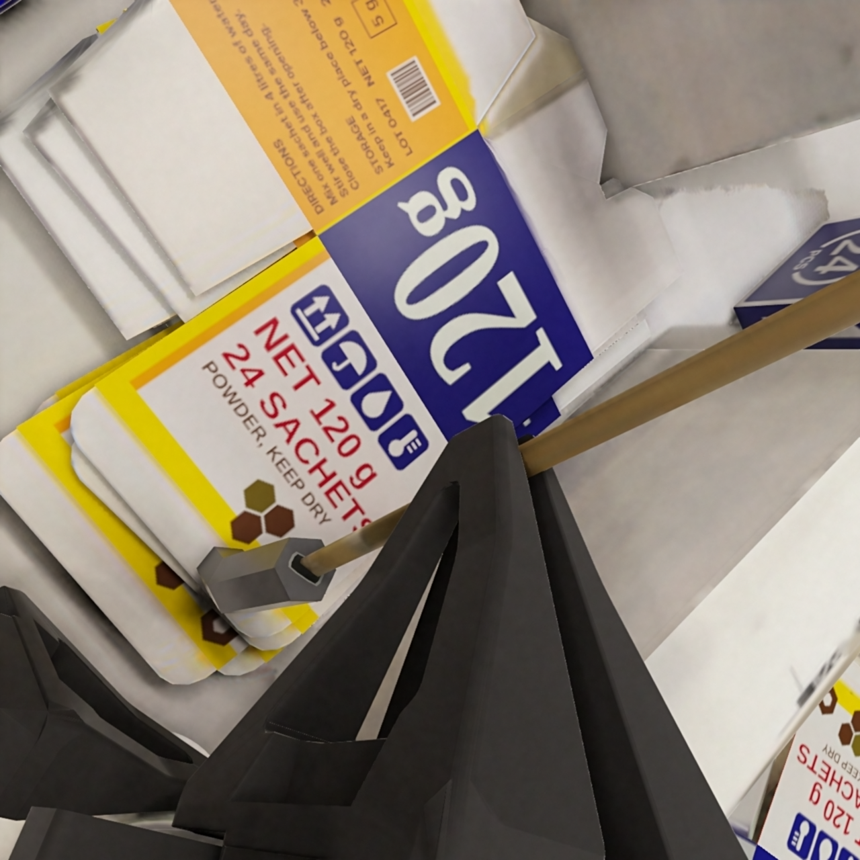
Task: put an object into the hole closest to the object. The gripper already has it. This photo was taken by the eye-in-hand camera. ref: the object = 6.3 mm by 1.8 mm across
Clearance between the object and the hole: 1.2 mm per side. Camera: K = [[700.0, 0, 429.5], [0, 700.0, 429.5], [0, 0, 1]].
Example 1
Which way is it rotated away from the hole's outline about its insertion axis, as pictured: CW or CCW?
CW
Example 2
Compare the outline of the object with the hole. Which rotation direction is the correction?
Counterclockwise
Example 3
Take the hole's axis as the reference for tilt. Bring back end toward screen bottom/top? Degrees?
Toward screen bottom, 7°
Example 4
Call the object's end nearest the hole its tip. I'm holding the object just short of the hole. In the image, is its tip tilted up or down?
Down
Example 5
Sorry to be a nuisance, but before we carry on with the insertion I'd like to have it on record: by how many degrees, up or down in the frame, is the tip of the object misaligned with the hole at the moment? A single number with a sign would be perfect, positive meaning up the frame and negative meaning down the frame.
-7°
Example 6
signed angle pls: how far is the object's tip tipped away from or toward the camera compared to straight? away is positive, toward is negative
-2°
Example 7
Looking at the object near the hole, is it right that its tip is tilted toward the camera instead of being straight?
Yes
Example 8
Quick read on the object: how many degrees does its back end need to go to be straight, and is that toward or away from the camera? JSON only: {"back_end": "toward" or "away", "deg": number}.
{"back_end": "toward", "deg": 2}
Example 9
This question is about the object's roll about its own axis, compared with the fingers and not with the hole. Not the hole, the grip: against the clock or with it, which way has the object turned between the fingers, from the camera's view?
with
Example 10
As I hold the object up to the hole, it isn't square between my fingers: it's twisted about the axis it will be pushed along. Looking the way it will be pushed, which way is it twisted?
Clockwise
